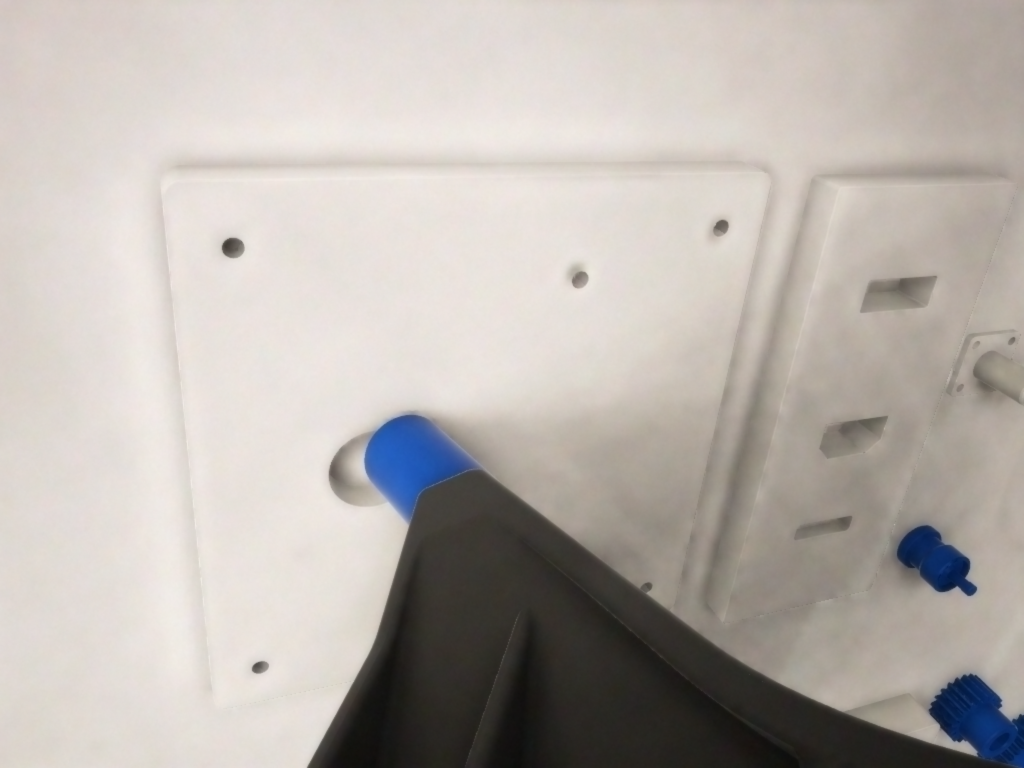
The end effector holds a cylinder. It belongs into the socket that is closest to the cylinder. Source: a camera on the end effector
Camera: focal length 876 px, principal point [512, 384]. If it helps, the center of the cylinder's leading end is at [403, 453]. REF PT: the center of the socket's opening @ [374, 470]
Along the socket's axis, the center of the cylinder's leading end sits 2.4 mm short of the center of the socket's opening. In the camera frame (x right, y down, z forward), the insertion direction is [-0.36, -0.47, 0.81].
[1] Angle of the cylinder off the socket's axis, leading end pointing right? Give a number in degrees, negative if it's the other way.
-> -9.9

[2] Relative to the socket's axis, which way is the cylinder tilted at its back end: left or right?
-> Right

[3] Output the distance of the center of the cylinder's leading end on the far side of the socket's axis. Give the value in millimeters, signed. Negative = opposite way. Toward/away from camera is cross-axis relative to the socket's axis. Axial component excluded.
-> -2

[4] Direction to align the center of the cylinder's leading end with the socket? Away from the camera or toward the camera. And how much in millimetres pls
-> Away, 2 mm

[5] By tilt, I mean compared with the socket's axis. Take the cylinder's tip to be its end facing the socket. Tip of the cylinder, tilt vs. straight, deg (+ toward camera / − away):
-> -4.3°

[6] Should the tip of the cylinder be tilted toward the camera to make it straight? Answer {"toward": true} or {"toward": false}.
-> {"toward": true}
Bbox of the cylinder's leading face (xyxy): [363, 414, 442, 491]
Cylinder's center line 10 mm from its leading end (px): [425, 475]
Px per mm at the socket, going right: 5.4
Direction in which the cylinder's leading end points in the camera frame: [-0.49, -0.33, 0.81]
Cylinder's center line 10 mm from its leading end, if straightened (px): [418, 483]
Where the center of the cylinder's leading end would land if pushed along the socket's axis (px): [400, 446]
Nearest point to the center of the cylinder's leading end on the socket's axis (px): [377, 477]
